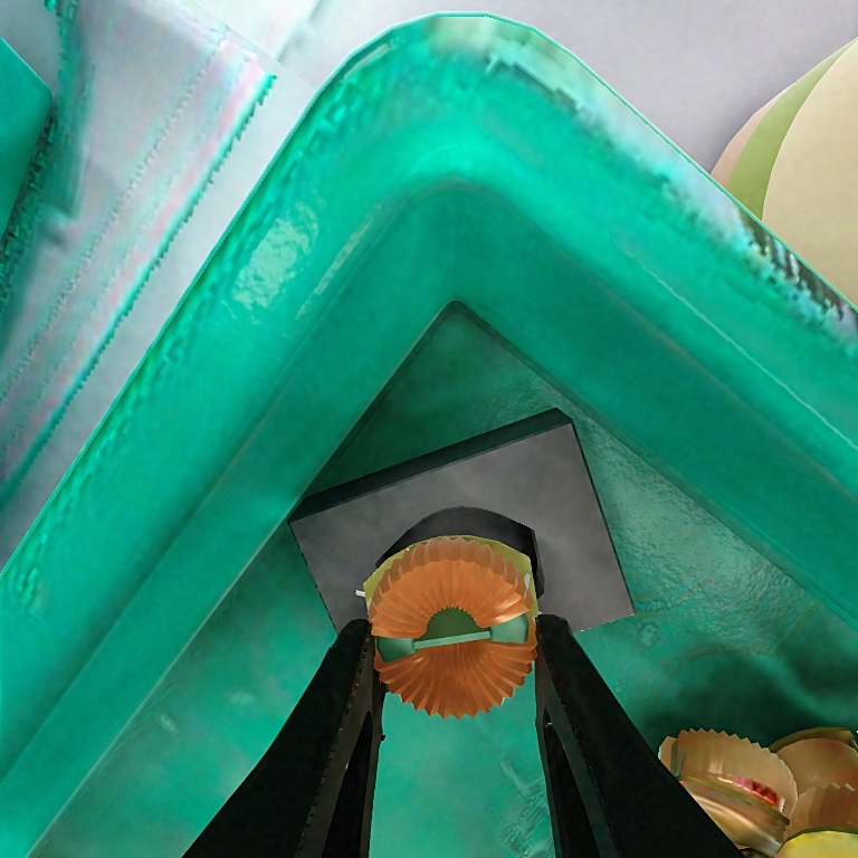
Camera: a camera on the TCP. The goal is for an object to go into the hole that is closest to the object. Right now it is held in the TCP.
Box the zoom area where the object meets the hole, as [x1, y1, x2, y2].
[230, 370, 610, 750]
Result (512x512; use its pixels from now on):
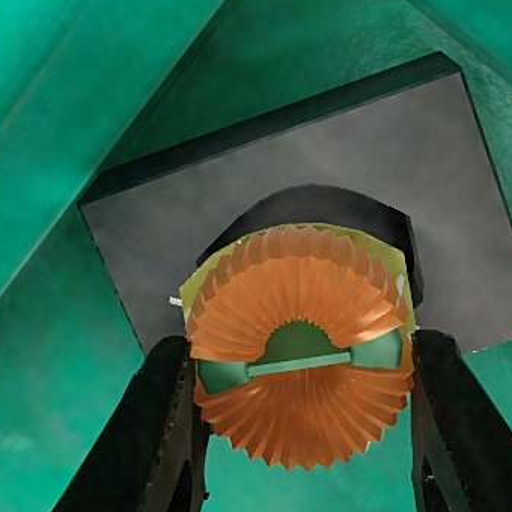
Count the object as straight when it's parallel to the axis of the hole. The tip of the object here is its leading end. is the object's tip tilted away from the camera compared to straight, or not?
yes
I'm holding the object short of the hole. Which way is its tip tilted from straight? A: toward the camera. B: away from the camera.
B
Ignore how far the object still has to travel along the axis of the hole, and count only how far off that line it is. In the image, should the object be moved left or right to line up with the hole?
Right
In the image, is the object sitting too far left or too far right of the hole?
Left
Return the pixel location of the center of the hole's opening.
[315, 275]
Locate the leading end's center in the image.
[296, 317]
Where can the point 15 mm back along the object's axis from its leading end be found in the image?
[296, 364]
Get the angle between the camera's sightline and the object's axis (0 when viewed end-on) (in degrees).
22 degrees
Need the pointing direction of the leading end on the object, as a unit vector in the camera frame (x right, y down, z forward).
[0.05, -0.08, 1.00]
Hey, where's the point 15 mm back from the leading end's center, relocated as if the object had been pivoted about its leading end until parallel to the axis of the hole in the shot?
[298, 377]
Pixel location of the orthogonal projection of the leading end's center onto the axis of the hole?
[318, 315]
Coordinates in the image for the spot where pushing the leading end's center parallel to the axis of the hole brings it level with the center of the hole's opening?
[296, 276]
